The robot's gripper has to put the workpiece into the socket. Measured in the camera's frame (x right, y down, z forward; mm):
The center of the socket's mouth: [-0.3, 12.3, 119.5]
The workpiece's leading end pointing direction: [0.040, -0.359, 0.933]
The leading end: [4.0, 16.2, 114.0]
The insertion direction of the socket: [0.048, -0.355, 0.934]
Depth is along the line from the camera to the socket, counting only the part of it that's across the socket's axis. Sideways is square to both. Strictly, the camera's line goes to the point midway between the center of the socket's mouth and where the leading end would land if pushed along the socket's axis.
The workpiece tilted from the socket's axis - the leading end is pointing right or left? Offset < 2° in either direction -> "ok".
ok
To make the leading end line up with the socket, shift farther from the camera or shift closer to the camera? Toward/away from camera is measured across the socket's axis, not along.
Closer
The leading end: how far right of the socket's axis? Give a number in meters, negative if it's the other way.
0.0046
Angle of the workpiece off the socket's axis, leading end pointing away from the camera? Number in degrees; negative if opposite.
0
